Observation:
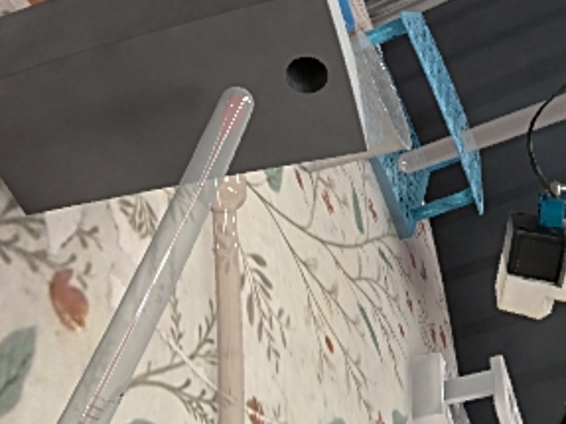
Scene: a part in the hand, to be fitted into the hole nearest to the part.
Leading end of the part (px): [241, 93]
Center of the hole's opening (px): [306, 75]
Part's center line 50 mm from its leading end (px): [114, 361]
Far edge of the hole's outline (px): [306, 93]
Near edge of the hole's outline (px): [307, 56]
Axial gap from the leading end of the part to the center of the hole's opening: 3.3 mm
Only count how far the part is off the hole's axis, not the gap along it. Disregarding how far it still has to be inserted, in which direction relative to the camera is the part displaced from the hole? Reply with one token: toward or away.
away
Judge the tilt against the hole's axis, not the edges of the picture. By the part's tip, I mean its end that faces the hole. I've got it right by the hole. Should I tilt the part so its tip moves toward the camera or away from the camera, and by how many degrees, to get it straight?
Tip away from the camera, 6°
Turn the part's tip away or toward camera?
away
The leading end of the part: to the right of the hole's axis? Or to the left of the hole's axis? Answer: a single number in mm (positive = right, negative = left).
-10.3
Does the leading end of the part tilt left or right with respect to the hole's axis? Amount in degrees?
Right, 13 degrees
